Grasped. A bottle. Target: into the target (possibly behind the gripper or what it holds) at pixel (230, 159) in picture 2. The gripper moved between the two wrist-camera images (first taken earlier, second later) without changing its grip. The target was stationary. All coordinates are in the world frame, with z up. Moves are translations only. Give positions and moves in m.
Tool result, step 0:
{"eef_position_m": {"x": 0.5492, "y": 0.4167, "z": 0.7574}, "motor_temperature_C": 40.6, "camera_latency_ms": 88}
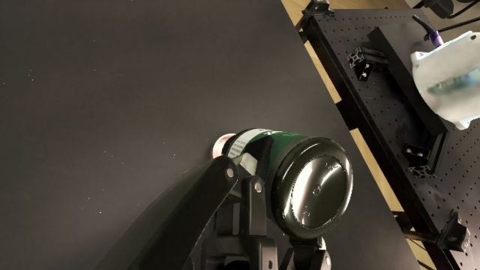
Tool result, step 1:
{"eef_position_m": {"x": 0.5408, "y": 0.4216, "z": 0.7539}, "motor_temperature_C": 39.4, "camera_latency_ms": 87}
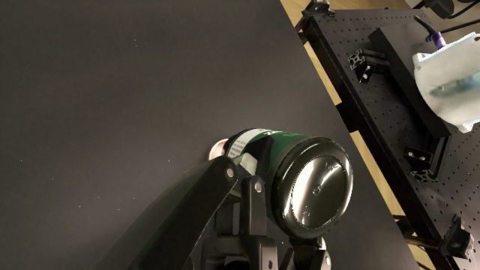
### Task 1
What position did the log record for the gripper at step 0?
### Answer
{"x": 0.5492, "y": 0.4167, "z": 0.7574}

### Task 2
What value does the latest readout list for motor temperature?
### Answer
39.4 C

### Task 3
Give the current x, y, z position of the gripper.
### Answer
{"x": 0.5408, "y": 0.4216, "z": 0.7539}
